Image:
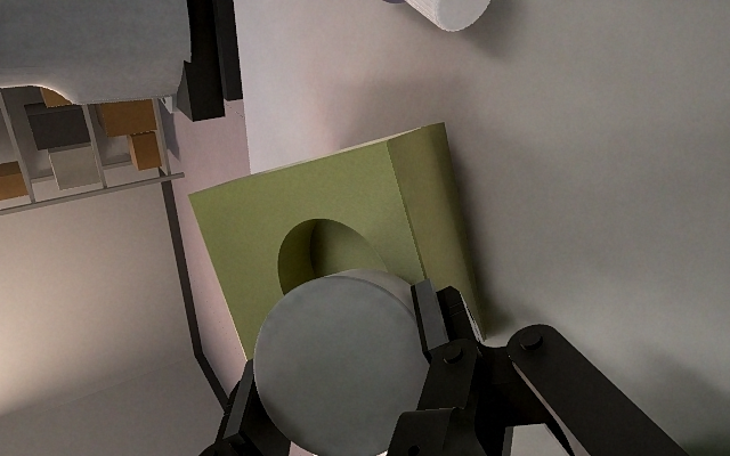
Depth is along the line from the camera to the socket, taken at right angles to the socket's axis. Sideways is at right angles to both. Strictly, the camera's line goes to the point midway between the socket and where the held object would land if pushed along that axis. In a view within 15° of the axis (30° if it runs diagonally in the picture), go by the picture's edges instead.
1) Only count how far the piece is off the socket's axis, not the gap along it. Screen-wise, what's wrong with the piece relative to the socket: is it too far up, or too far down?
It's too far down on the screen.

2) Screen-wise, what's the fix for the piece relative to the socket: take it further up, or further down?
Take it further up on the screen.

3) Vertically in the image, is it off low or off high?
Low

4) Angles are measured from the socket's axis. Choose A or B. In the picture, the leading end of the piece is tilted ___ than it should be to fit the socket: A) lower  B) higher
A

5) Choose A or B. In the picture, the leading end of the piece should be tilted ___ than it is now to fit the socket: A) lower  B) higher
B

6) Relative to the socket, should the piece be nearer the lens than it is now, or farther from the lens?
Farther

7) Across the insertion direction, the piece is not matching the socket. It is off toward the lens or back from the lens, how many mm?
Toward the lens, 7.4 mm.

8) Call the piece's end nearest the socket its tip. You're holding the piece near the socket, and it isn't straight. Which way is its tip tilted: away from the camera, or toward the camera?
away

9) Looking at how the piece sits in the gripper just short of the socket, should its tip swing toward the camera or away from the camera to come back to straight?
Its tip should swing 27° toward the camera.

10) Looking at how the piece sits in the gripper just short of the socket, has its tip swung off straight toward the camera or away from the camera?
Its tip has swung 27° away from the camera.
